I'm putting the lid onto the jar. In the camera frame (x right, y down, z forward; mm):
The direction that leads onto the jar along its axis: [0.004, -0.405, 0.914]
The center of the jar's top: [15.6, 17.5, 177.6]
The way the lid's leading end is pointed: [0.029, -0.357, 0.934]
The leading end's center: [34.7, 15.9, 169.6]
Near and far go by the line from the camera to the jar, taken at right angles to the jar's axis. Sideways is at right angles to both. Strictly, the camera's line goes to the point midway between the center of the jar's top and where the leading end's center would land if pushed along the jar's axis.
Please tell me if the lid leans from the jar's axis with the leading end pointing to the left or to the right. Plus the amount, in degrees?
1° right
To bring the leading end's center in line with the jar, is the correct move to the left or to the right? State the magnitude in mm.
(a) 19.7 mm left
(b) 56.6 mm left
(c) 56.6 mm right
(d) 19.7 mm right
a
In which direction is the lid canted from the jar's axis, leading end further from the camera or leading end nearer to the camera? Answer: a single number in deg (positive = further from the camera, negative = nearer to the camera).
3
